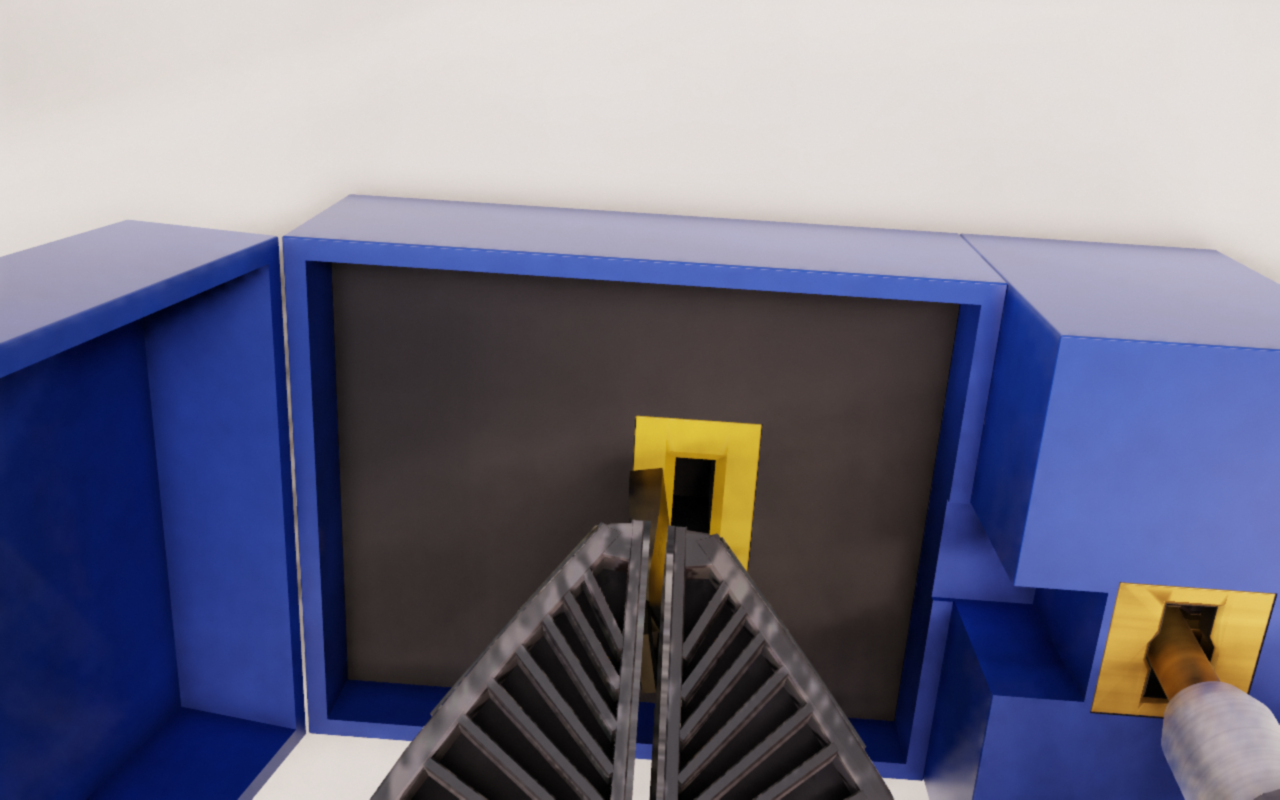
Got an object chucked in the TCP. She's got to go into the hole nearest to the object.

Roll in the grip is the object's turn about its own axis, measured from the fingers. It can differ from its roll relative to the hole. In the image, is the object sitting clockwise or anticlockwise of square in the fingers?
anticlockwise

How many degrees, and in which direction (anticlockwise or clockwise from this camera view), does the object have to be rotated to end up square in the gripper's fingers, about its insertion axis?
10°, clockwise

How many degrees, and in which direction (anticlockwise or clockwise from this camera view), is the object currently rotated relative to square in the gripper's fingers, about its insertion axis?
10°, anticlockwise

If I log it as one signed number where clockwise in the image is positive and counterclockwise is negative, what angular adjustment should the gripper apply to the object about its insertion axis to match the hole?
10°

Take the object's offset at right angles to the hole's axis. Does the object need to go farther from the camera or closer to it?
Farther from the camera, by 4.9 mm.

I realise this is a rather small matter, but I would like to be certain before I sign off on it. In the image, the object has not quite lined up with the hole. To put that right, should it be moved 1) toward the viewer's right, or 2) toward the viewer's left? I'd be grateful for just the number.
1
